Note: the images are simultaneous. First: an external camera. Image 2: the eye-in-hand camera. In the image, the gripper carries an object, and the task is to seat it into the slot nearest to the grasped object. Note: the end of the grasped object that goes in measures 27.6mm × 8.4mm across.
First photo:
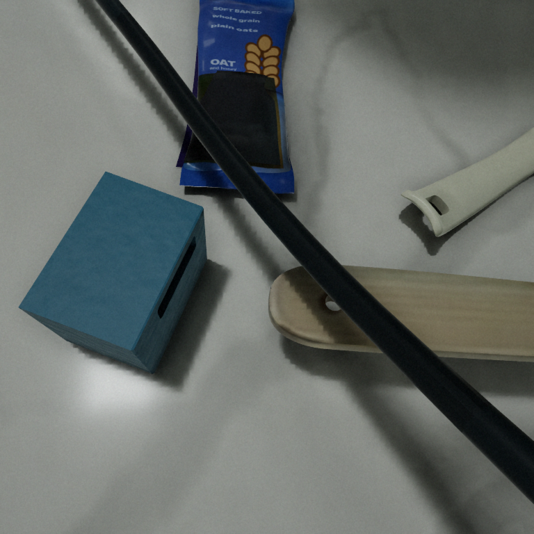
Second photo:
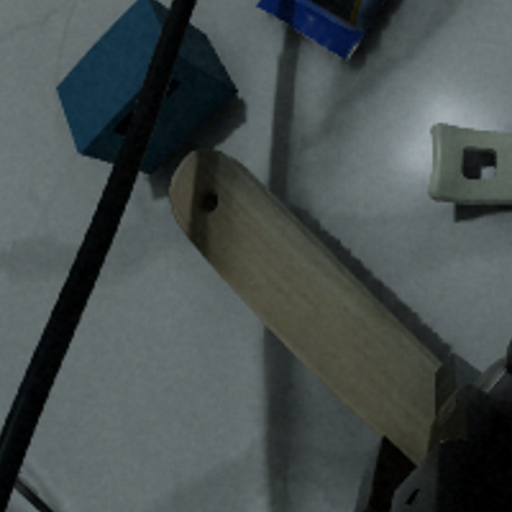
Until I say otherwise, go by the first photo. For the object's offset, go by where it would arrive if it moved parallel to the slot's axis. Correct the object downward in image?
Yes

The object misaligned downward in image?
No

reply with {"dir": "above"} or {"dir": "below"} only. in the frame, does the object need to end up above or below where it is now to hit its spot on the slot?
{"dir": "below"}

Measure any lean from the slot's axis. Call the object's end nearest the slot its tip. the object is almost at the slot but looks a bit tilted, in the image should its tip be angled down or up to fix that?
its tip should be angled up.

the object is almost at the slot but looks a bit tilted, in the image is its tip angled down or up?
its tip is angled down.

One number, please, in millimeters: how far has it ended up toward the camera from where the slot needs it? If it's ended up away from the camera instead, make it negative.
-2 mm
